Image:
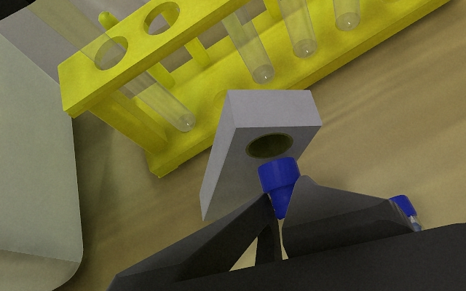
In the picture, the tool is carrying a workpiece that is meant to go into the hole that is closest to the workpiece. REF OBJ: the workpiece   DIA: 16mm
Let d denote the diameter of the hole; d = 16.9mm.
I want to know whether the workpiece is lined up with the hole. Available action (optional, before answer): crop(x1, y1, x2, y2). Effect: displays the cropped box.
crop(210, 90, 340, 220)
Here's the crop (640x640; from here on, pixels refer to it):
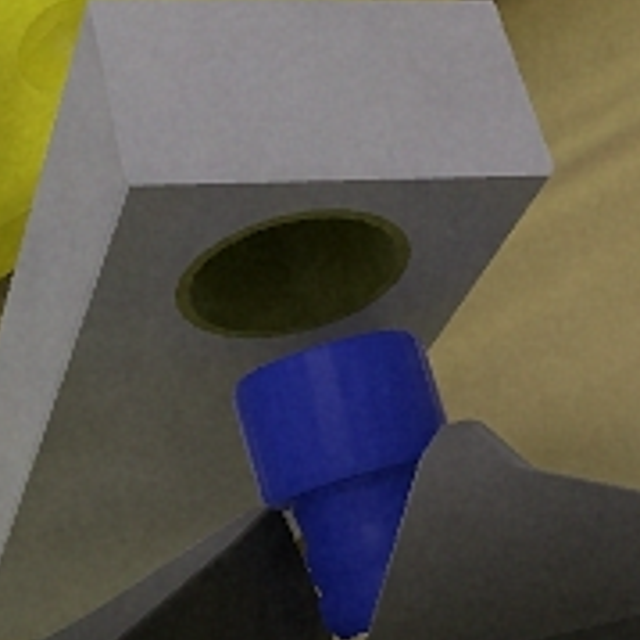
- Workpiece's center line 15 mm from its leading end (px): (379, 542)

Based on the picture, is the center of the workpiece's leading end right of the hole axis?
Yes

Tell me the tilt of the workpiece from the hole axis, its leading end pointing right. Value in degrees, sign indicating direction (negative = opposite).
-2

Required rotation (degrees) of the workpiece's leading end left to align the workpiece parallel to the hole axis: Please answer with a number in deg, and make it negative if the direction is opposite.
-2
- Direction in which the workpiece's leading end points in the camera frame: [-0.26, -0.93, 0.25]
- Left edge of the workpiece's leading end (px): (228, 390)
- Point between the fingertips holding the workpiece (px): (387, 536)

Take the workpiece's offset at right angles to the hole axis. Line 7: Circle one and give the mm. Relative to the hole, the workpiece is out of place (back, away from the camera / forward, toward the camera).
Back, away from the camera, 5.7 mm
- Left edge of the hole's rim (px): (189, 304)
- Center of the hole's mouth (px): (292, 277)
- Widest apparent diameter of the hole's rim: 215 px
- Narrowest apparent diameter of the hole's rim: 105 px
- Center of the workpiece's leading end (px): (324, 361)

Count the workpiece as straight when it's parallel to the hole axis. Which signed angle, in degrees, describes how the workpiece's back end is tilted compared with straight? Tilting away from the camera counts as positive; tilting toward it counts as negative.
+16°
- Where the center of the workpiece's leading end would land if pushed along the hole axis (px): (310, 307)
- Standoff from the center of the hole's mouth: 5.1 mm
